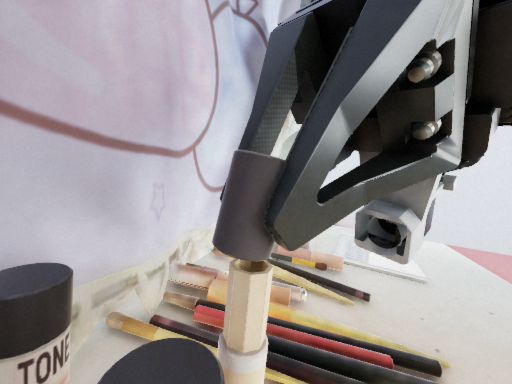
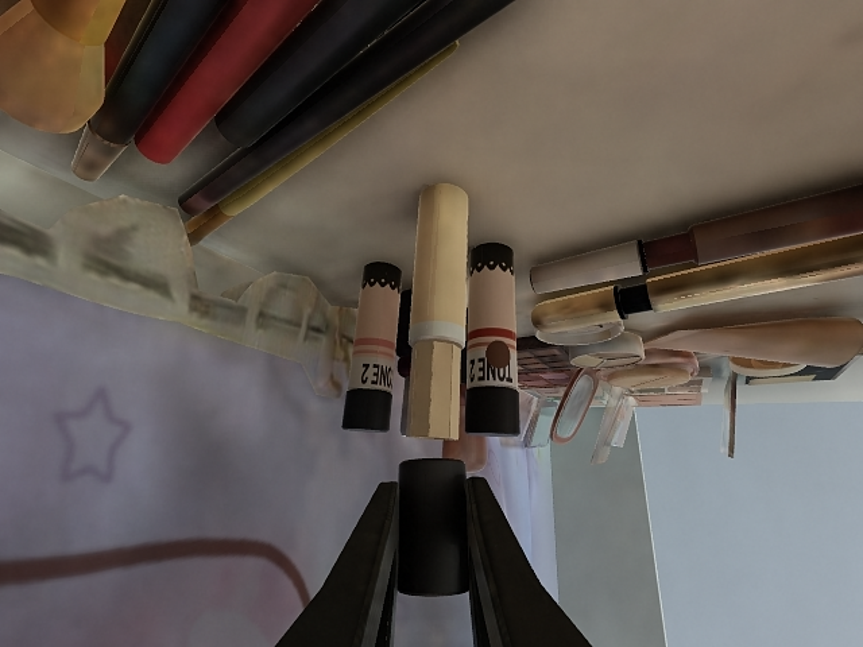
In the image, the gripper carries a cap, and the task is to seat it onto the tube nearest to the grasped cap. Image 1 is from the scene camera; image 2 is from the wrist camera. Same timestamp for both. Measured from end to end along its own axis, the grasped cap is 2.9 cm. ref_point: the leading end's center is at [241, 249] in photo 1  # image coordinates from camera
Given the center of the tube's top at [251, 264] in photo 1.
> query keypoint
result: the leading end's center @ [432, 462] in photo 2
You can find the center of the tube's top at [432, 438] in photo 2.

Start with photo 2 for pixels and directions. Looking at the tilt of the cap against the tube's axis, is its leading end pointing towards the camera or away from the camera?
Away
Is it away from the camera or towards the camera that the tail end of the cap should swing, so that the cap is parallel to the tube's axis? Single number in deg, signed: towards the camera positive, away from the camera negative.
-7
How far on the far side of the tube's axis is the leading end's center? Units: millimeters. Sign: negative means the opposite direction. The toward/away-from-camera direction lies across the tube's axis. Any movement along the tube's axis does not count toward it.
+5.1
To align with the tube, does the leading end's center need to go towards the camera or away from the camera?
Towards
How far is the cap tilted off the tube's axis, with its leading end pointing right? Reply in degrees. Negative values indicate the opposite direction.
-4
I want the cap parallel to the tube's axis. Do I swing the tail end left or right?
Left
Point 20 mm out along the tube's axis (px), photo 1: [258, 204]
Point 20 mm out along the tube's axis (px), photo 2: [428, 521]
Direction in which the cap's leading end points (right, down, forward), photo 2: [-0.01, -0.89, 0.46]
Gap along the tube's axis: 6.1 mm
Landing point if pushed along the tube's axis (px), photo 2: [433, 439]
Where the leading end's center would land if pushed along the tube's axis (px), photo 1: [239, 267]
